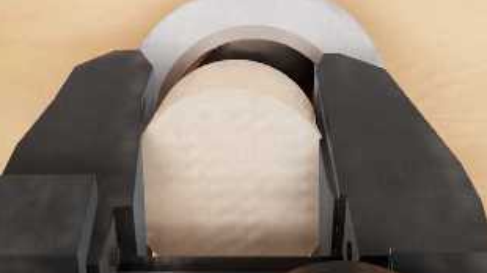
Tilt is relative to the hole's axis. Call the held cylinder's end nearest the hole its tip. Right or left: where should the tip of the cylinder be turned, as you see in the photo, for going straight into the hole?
right

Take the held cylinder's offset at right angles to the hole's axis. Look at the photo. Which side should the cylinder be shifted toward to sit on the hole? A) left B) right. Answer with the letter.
B

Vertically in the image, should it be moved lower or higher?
Higher
